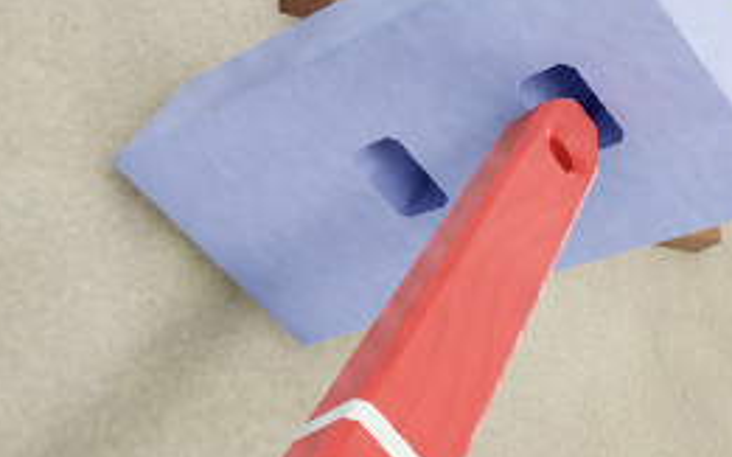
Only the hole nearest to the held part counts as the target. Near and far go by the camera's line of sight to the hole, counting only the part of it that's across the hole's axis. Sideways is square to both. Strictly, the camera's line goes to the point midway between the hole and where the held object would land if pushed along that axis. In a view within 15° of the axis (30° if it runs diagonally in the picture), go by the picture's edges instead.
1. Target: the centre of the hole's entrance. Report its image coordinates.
[569, 112]
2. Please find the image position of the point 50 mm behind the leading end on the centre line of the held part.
[488, 262]
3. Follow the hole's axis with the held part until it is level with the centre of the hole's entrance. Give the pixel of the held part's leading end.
[568, 119]
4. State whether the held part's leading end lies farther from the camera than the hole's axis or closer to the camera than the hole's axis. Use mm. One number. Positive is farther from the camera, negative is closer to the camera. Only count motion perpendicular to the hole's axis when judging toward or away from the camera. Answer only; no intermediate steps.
2.0
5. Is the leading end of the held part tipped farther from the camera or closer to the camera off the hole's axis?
Farther
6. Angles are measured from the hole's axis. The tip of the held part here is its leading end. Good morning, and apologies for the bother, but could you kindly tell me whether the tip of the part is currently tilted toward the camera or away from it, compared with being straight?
Away
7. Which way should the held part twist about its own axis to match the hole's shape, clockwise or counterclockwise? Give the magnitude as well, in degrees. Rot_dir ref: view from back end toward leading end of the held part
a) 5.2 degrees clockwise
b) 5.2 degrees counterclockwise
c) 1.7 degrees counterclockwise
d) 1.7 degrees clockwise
a
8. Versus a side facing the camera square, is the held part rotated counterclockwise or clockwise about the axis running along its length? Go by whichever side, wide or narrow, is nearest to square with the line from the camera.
Clockwise
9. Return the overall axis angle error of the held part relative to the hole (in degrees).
13.5 degrees
